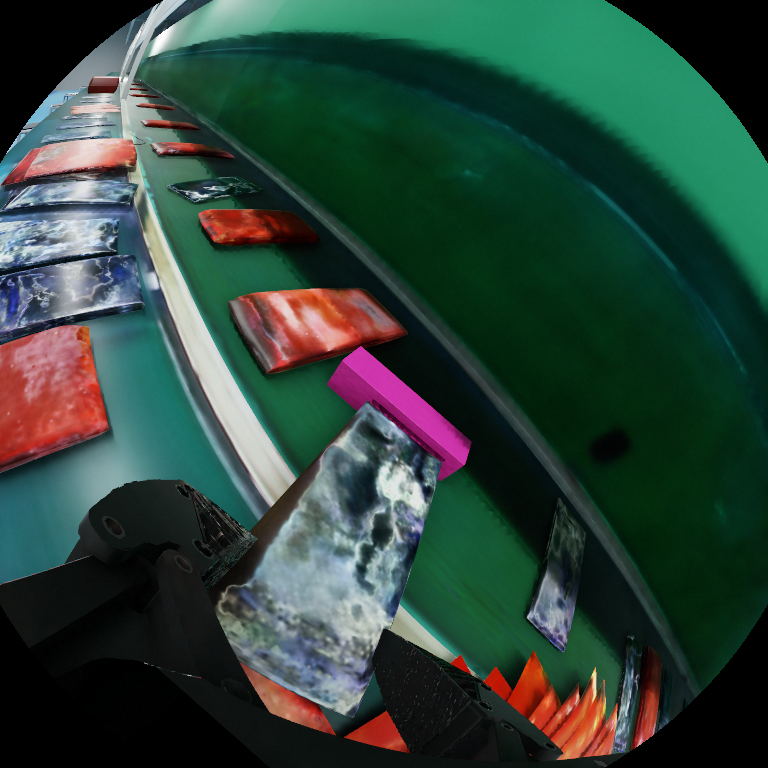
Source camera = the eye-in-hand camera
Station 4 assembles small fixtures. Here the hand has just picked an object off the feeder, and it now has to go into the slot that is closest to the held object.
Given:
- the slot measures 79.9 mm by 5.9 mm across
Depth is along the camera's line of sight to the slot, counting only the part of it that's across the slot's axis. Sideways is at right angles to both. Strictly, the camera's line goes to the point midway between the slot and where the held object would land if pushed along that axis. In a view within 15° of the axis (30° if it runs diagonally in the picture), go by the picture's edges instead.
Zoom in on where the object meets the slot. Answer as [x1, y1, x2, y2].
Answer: [90, 260, 510, 680]
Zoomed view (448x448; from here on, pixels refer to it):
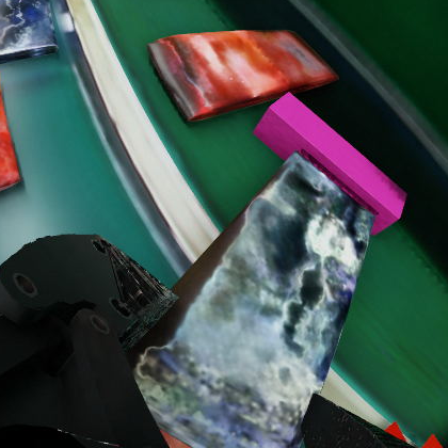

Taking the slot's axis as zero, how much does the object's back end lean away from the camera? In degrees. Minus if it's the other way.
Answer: -9

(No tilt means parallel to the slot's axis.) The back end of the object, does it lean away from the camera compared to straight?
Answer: No

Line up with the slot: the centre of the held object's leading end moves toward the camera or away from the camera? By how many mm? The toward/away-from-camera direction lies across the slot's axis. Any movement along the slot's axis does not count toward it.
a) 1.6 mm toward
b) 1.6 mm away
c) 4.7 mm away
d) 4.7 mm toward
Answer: c

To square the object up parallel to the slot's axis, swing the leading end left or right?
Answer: Right

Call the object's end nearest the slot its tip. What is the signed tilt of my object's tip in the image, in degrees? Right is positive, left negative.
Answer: -3°
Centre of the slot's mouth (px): (339, 183)
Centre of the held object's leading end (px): (335, 184)
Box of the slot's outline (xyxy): [300, 149, 377, 214]
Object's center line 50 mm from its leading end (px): (315, 223)
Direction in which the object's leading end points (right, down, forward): [0.30, -0.34, 0.89]
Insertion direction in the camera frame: [0.40, -0.45, 0.80]
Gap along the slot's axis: 8.6 mm
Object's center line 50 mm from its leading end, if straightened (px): (308, 228)
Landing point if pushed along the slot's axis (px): (339, 177)
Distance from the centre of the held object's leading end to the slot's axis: 5.1 mm
